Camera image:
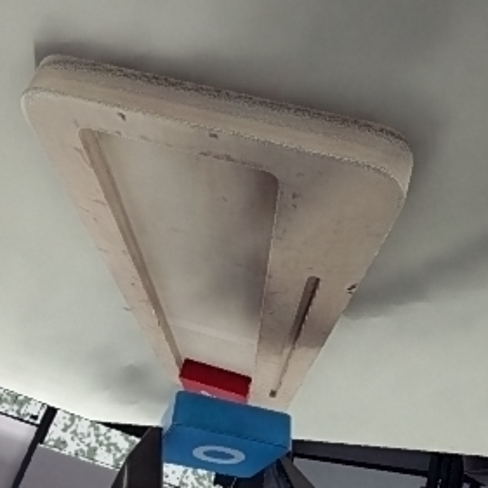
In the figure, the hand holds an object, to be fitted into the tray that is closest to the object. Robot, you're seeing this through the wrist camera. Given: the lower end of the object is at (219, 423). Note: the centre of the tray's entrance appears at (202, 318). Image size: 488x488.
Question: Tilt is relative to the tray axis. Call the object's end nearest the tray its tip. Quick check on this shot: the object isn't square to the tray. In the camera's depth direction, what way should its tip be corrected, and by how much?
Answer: Toward the camera, 15°
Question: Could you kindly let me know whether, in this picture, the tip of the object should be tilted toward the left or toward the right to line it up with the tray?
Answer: The tip should be tilted toward the right.
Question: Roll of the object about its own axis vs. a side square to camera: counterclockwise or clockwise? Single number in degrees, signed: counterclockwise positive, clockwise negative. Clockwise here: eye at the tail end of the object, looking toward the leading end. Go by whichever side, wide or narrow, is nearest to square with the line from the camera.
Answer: -16
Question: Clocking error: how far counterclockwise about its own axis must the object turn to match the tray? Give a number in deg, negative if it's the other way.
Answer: 18
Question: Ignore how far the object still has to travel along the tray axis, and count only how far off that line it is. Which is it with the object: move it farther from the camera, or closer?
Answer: Move it closer to the camera, 3.3 mm.
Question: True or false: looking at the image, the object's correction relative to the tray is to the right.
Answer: False
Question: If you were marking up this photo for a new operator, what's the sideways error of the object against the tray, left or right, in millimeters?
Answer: Right, 14.7 mm
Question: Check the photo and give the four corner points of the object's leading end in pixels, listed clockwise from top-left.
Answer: (178, 387), (295, 414), (250, 450), (153, 430)
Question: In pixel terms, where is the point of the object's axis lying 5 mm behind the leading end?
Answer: (217, 439)
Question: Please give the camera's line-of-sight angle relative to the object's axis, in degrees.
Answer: 67°
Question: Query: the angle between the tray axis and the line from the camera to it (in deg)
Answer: 69°
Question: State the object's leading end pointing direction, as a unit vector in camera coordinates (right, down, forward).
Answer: [0.09, -0.85, 0.52]
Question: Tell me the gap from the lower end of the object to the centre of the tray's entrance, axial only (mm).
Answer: 28.0 mm
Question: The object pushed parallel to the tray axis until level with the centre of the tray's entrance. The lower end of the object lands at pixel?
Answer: (247, 337)
